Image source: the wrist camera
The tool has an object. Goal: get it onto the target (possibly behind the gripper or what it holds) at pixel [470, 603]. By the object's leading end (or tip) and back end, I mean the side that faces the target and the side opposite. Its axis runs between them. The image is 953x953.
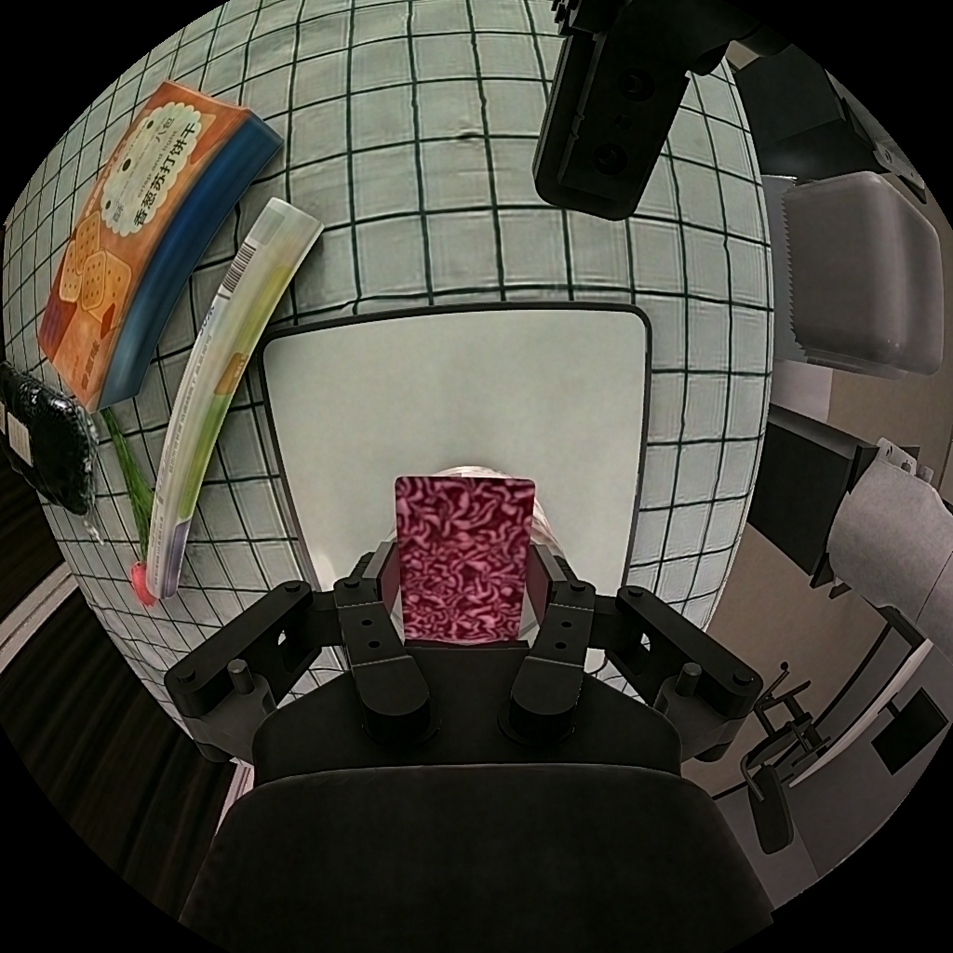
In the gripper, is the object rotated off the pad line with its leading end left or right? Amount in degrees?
Hard to tell from this view: somewhere between 18 degrees left and 12 degrees right. I'd look again from closer, or from another side.

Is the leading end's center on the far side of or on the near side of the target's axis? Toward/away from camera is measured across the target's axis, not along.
near side

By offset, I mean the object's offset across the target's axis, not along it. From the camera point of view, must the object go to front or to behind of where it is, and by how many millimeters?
To behind, 24 mm

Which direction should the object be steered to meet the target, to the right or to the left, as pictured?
It should be steered to the right.

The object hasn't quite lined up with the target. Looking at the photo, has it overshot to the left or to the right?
It has overshot to the left.

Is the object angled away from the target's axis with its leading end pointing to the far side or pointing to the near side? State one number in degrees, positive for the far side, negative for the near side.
5

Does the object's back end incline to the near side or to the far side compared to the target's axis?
near side
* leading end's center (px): (461, 569)
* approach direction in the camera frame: [-0.04, -0.38, 0.92]
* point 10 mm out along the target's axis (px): (471, 617)
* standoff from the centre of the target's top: 4 mm
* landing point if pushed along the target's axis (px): (461, 564)
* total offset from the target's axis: 25 mm
